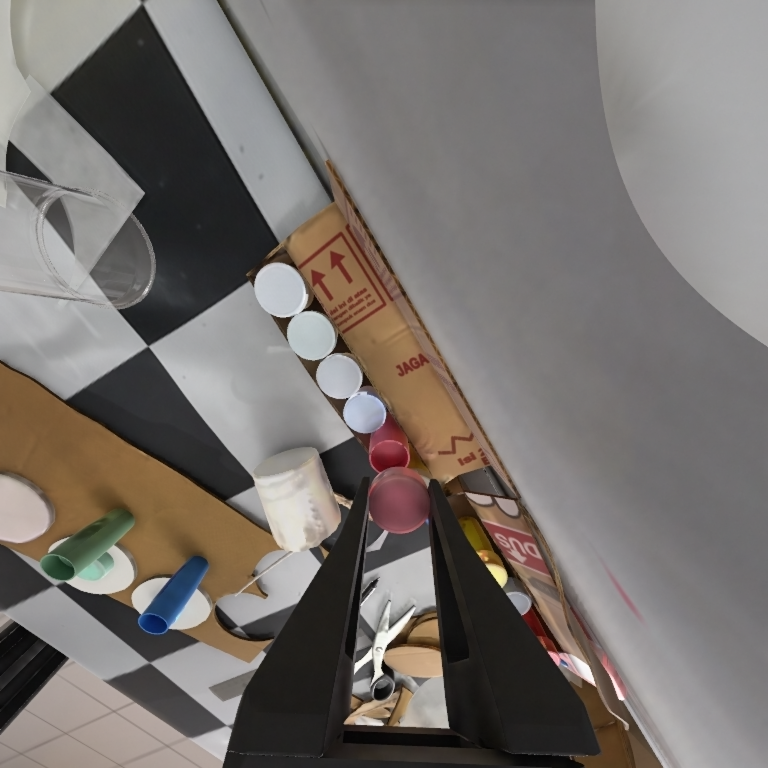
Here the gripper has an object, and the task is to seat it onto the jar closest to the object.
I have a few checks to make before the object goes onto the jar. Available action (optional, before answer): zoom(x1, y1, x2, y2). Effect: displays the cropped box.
zoom(320, 380, 470, 530)
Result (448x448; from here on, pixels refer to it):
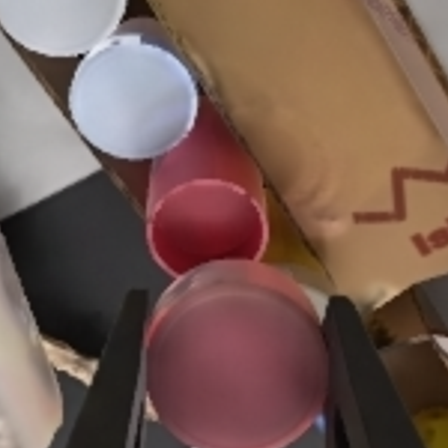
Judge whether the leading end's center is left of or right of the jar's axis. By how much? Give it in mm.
3.9 mm right
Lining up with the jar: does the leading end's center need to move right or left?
left
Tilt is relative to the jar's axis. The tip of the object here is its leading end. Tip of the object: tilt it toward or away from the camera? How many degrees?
Toward, 11°
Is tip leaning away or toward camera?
away
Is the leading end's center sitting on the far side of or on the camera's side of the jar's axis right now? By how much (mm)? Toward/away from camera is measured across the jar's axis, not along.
3.7 mm to the far side
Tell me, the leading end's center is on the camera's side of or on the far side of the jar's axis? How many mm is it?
3.7 mm to the far side
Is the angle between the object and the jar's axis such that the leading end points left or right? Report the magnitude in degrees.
0 degrees
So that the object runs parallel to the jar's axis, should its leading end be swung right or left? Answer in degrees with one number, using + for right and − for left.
0
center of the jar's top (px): (207, 233)
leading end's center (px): (234, 343)
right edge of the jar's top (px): (268, 230)
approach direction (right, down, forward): [0.00, -0.28, 0.96]
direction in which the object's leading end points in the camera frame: [0.02, -0.09, 1.00]
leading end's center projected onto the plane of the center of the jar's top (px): (227, 248)
